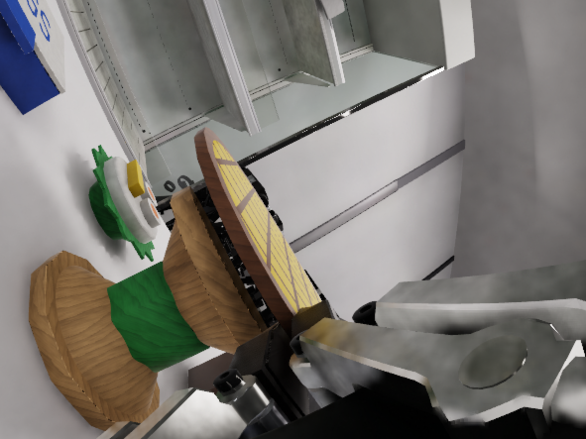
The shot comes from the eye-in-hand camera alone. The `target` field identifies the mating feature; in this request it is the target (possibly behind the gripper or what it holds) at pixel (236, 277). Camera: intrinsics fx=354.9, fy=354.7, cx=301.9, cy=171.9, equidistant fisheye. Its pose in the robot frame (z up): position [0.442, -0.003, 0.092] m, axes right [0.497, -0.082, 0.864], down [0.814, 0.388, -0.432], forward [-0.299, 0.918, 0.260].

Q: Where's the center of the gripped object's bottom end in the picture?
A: (280, 267)
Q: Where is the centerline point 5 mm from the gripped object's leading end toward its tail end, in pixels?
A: (288, 262)
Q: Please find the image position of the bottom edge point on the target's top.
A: (286, 363)
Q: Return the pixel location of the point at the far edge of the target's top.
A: (239, 277)
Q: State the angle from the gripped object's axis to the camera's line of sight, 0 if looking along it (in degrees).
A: 83°
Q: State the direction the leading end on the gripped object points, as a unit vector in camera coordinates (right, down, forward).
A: [-0.86, 0.50, -0.07]
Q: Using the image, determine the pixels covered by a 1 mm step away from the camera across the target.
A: 0.1
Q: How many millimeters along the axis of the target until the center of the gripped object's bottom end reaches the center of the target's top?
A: 22 mm
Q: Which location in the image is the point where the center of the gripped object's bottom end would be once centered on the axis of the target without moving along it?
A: (276, 256)
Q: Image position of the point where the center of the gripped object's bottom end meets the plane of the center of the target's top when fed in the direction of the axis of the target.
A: (243, 287)
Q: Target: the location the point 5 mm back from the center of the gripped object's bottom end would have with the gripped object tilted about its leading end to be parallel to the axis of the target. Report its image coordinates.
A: (288, 262)
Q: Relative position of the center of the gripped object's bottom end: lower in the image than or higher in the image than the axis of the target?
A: lower
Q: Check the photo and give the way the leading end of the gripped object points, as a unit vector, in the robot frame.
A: [0.01, 0.20, -0.98]
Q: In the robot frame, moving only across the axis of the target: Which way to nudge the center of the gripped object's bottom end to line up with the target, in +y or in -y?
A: -y
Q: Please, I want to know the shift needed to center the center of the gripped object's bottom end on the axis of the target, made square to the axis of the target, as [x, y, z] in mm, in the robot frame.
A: [-4.3, -13.0, 0.0]
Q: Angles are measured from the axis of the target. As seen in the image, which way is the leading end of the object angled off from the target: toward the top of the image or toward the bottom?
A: bottom
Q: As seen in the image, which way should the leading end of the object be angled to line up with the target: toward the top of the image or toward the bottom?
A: top
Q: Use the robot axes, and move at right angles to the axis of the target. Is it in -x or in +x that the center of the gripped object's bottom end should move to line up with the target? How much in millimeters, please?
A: -x, 4 mm
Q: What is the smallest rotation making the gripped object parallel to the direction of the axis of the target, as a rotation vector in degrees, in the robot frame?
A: [-11, 0, 0]
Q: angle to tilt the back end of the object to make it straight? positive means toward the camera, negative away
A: -11°
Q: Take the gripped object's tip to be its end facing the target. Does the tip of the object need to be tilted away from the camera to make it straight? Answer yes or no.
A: no
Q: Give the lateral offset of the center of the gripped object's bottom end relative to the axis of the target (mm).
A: 14 mm
